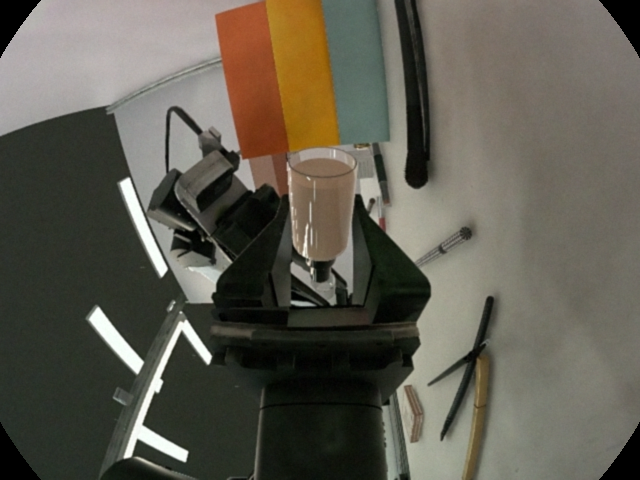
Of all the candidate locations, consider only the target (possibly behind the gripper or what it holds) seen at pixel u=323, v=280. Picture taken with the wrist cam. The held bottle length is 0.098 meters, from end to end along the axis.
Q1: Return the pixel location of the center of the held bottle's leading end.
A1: [320, 275]
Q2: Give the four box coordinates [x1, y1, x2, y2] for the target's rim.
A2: [311, 270, 334, 291]
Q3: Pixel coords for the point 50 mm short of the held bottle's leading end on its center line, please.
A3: [321, 227]
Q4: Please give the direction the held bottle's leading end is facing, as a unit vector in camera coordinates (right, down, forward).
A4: [-0.01, 0.71, 0.70]
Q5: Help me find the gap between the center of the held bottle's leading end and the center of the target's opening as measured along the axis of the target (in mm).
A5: 33.8 mm
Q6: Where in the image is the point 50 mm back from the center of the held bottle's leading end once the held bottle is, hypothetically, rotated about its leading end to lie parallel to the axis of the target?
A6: [314, 240]
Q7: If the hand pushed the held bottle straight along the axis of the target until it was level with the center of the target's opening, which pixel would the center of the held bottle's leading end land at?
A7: [322, 291]
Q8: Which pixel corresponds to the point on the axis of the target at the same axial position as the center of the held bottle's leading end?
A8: [320, 263]
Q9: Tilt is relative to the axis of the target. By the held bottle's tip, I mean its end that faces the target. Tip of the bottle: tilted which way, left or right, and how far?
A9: 6.2° to the left
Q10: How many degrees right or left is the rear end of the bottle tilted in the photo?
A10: 6.2° right.
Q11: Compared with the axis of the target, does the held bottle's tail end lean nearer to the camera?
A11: no
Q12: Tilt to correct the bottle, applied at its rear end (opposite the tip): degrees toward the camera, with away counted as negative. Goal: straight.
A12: 11.4°
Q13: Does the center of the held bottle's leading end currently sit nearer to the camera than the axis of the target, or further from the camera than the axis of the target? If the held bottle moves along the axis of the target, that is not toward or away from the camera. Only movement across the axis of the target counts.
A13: nearer
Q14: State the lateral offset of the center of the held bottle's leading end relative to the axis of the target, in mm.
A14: 10.3 mm
